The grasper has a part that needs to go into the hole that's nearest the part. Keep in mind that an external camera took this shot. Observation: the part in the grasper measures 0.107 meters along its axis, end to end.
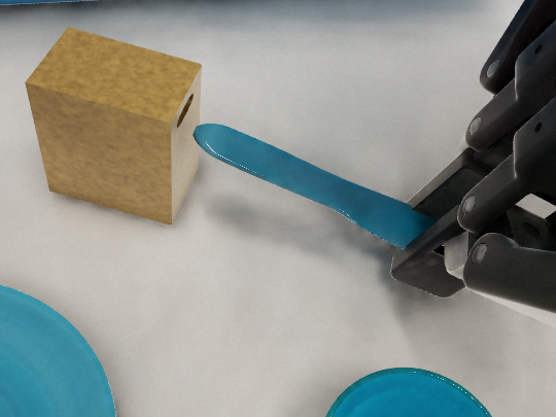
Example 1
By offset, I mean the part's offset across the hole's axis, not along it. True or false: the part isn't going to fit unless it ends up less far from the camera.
True

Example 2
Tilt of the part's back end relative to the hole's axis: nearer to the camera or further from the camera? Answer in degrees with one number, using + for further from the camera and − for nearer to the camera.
+8.6

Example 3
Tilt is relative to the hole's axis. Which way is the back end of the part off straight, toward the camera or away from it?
Away from the camera, by 8.6°.

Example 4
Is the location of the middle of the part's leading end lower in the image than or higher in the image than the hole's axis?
lower

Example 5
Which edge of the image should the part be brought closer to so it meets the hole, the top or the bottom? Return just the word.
top

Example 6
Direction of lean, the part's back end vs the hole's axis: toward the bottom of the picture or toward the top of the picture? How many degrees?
down, 8.0°

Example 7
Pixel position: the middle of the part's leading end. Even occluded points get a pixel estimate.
(194, 130)

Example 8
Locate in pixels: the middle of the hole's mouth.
(185, 110)

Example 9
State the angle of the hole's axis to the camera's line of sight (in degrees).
76.5°

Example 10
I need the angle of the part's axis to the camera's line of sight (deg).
86.4°

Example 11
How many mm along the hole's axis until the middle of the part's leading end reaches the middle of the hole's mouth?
3.6 mm

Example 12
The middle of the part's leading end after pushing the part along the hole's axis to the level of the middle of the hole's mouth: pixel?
(182, 127)

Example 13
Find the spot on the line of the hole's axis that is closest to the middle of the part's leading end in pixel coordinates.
(197, 113)
